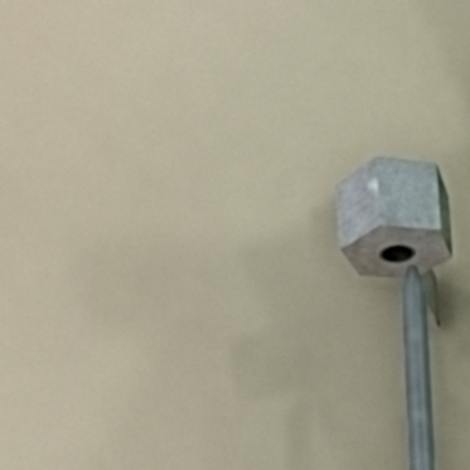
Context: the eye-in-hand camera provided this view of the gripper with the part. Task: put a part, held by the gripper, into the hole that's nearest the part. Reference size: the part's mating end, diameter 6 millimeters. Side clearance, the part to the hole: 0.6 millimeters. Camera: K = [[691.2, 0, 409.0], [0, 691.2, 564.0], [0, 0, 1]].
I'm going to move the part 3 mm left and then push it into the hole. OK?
Yes. It's already straight, so go ahead.
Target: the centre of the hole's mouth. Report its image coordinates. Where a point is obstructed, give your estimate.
(397, 254)
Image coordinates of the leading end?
(412, 266)
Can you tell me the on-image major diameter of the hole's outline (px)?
31 px
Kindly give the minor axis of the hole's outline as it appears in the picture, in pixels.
15 px
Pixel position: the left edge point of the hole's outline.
(382, 255)
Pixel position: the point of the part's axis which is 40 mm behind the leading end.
(420, 435)
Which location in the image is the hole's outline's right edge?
(412, 252)
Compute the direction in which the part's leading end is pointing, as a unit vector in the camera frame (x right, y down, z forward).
[-0.05, -1.00, 0.08]
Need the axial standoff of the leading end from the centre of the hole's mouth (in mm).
3 mm
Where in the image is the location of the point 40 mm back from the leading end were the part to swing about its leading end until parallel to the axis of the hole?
(423, 436)
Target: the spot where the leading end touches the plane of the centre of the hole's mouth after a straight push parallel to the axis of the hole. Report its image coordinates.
(411, 252)
